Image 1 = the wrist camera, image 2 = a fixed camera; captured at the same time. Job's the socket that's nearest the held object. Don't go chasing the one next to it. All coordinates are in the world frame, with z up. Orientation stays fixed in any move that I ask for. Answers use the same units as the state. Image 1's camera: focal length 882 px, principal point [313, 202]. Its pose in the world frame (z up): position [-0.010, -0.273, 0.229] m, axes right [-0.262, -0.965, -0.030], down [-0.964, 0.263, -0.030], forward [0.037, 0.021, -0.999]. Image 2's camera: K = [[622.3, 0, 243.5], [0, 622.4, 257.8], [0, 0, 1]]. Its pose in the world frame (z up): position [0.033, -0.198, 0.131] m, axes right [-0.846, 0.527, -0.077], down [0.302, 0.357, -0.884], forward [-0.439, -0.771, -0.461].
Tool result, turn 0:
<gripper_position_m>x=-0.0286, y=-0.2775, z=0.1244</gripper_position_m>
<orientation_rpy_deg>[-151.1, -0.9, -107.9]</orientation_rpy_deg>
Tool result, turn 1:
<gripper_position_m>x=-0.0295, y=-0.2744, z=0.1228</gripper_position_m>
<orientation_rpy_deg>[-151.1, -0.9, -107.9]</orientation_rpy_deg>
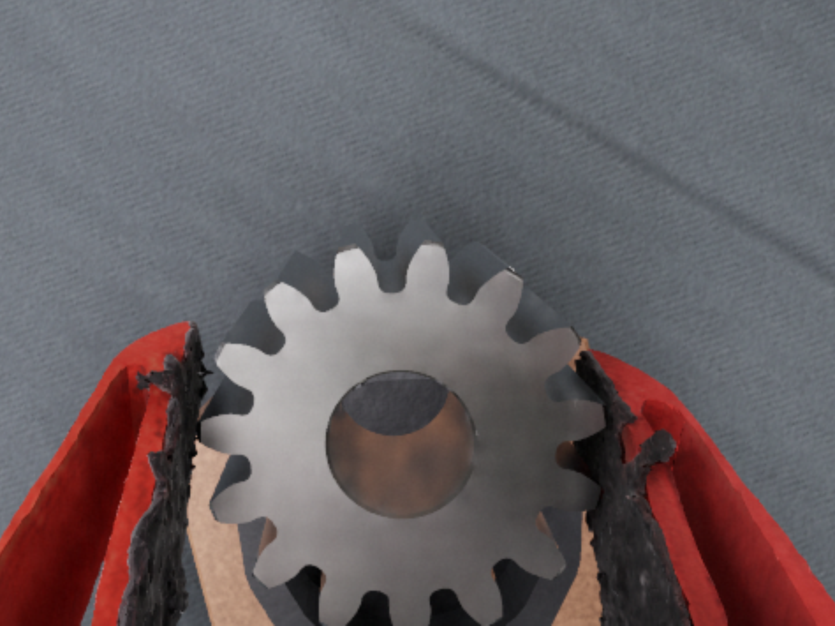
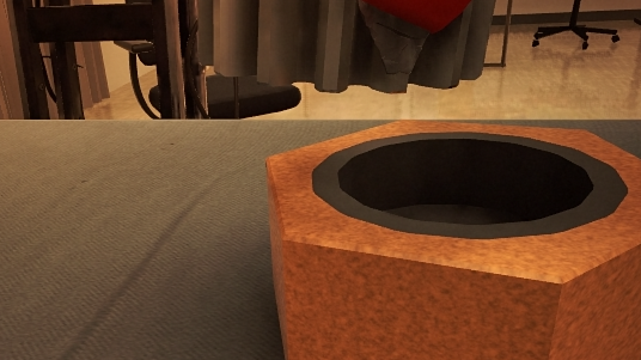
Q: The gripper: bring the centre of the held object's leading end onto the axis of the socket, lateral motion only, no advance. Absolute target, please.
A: x=-0.0557, y=-0.2714, z=0.1228

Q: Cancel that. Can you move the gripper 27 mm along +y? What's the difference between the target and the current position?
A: x=0.0000, y=0.0270, z=0.0000
